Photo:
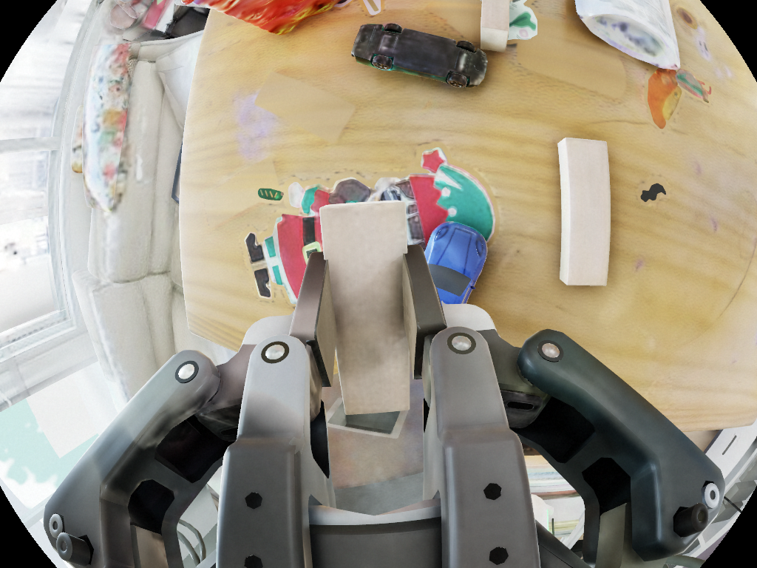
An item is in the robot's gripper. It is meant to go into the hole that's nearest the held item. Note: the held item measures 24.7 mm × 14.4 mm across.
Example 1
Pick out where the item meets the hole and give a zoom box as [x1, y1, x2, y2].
[170, 188, 550, 568]
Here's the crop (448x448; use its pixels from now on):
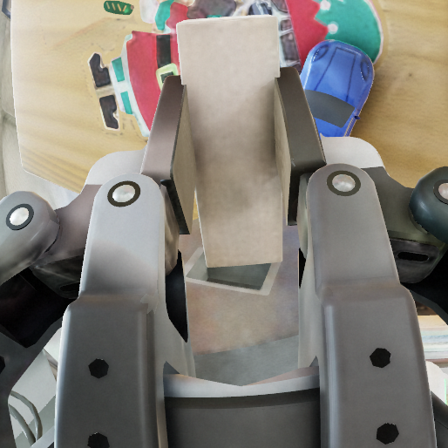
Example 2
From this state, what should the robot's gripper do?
Tilt the item's tail end 5 degrees to the far side, pivoting on its leading end. Twist it 21 degrees clockwise, as seen from its tail end. Shift the item 5.4 mm left and 1.8 mm to the far side. Then guide it straight in.
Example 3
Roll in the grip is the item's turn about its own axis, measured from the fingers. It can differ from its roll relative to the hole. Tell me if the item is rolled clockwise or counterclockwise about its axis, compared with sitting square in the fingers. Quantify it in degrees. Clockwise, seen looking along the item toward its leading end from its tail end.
2 degrees counterclockwise
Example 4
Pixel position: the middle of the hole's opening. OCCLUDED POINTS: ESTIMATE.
(229, 269)
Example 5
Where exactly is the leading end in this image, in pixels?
(243, 251)
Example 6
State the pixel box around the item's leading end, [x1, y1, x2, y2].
[206, 235, 282, 268]
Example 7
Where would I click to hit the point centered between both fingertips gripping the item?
(233, 100)
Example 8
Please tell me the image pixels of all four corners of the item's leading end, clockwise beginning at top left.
(207, 241), (277, 235), (282, 262), (206, 268)
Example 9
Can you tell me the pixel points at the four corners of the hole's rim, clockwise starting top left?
(204, 250), (272, 260), (260, 290), (185, 277)
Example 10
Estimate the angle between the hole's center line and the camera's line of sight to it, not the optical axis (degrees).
51
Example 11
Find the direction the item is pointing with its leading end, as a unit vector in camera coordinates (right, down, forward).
[0.05, 0.95, 0.32]
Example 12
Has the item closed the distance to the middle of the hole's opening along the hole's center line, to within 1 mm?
no
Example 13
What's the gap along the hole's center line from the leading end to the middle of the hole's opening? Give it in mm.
8.6 mm
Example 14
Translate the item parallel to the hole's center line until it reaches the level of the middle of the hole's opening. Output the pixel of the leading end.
(245, 271)
